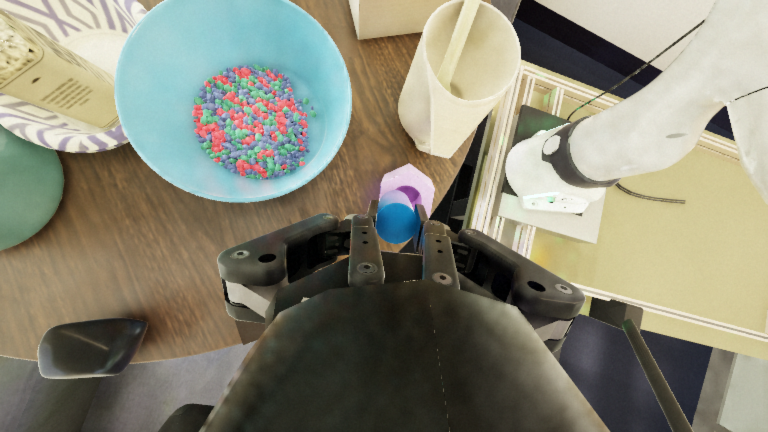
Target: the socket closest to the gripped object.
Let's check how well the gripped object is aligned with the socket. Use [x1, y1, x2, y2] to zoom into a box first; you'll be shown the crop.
[350, 170, 450, 270]
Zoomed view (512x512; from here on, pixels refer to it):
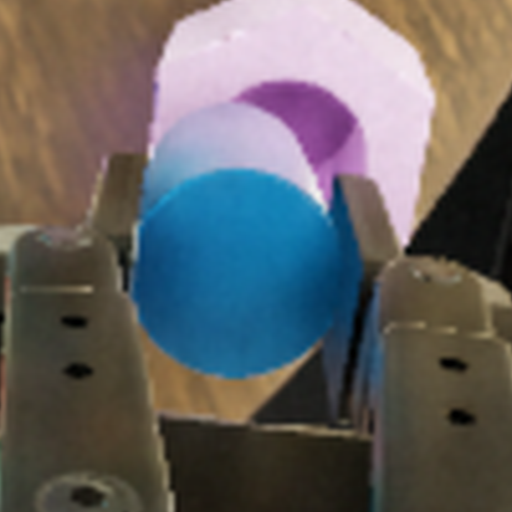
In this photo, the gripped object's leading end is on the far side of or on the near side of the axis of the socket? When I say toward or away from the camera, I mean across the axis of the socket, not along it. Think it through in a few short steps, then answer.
Leading end at (227, 181), socket at (285, 159)
Gap along the axis ≈ 3.1 mm
Pushed straight in, it lands at (228, 175)
Its miss has a component of 22.5 px to the far side
Scale that way ≈ 5.16 px/mm
Offset = 22.5 / 5.16 = 4.4 mm
So: Far side
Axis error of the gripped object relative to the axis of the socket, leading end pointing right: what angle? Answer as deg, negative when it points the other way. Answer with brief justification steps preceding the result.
Leading end at (227, 181)
50 mm back along its center line: (234, 256)
If it were straight, that would be at (207, 297)
The difference has a component of 22.6 px right
At about 7.06 px/mm, that's 22.6 / 7.06 = 3.2 mm
Its rear end leans asin(3.2 / 50) = 4° that way, so its leading end points left
So: -4
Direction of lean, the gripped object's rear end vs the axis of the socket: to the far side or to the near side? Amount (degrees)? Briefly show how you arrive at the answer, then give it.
Leading end at (227, 181)
50 mm back along its center line: (234, 256)
If it were straight, that would be at (207, 297)
The difference has a component of 42.0 px to the near side
At about 6.43 px/mm, that's 42.0 / 6.43 = 6.5 mm
Its rear end leans asin(6.5 / 50) = 7° that way, so its leading end points to the far side
So: Near side, 7°
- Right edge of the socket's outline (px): (367, 167)
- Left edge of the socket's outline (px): (204, 150)
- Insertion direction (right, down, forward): [0.10, -0.37, 0.92]
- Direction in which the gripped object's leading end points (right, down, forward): [0.03, -0.26, 0.97]
